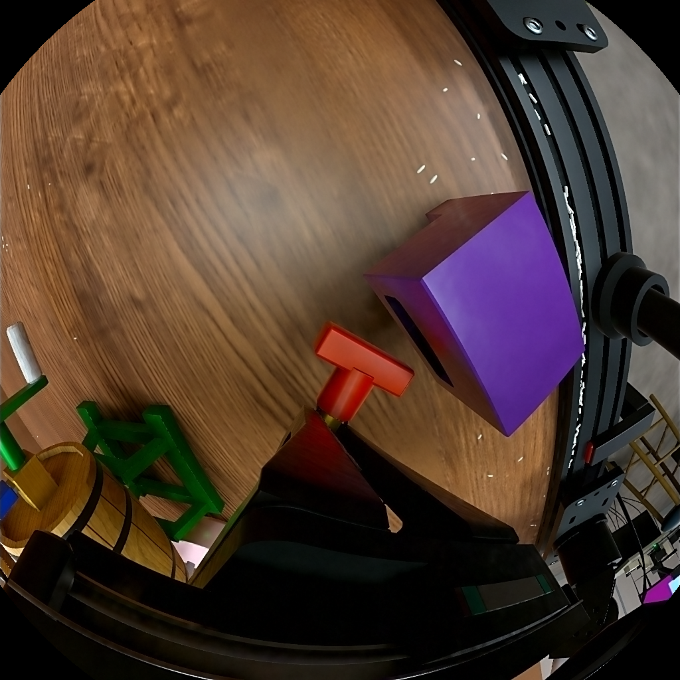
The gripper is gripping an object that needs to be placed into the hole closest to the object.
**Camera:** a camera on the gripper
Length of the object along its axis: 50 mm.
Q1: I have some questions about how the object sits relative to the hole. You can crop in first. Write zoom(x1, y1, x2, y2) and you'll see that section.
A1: zoom(260, 220, 490, 450)
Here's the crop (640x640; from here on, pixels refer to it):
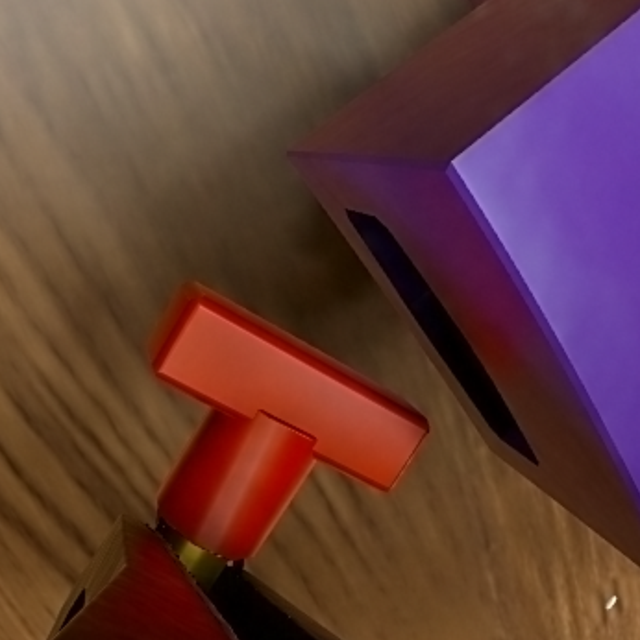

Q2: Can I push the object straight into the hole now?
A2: No. Swing the object's back end 19° up in the image and 11° toward the camera, pivoting on its leading end. Shift the object 10 mm down in the image and 9 mm toward the camera. Then guide it straight in.

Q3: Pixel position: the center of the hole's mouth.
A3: (447, 341)

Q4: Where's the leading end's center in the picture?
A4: (313, 351)

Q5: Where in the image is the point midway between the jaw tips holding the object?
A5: (161, 574)

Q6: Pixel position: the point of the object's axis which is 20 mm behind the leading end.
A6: (236, 475)

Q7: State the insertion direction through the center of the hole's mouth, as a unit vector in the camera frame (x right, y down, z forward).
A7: [0.78, -0.63, -0.01]

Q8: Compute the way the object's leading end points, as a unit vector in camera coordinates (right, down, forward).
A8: [0.51, -0.85, -0.14]

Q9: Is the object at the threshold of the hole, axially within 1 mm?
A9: no

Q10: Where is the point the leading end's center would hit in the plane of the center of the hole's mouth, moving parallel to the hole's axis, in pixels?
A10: (388, 290)

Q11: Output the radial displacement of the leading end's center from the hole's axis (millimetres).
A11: 13
